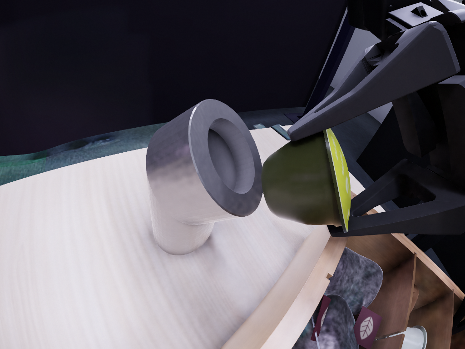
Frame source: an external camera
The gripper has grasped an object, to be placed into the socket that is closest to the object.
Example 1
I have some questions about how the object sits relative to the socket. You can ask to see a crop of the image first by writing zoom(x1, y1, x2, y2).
zoom(140, 60, 410, 330)
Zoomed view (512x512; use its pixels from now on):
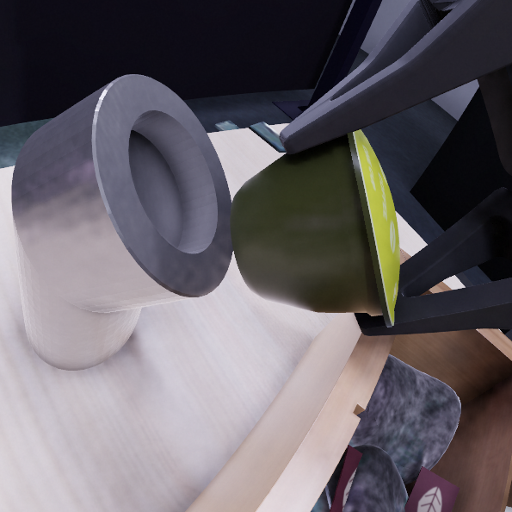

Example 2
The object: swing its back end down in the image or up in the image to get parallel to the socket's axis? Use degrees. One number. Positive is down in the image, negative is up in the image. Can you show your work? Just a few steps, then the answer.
Leading end at [250, 242]
30 mm back along its center line: [358, 220]
If it were straight, that would be at [356, 213]
The difference has a component of 7.9 px down in the image
At about 4.02 px/mm, that's 7.9 / 4.02 = 2.0 mm
Its back end leans asin(2.0 / 30) = 4° that way, so its leading end points up in the image
Final answer: -4

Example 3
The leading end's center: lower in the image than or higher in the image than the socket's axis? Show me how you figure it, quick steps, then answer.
Leading end at [250, 242], socket at [178, 179]
Gap along the axis ≈ 17.8 mm
Pushed straight in, it lands at [195, 256]
Its miss has a component of 78.7 px down in the image
Scale that way ≈ 3.38 px/mm
Offset = 78.7 / 3.38 = 23.3 mm
Final answer: lower

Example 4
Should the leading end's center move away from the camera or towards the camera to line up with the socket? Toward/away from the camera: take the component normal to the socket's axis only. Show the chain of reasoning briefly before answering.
Leading end at [250, 242], socket at [178, 179]
Gap along the axis ≈ 17.8 mm
Pushed straight in, it lands at [195, 256]
Its miss has a component of 7.2 px towards the camera
Scale that way ≈ 1.7 px/mm
Offset = 7.2 / 1.7 = 4.2 mm
Final answer: away
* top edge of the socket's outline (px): [156, 110]
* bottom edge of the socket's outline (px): [201, 251]
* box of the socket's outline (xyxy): [128, 110, 217, 253]
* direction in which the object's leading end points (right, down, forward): [-0.83, 0.20, 0.51]
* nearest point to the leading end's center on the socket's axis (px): [230, 160]
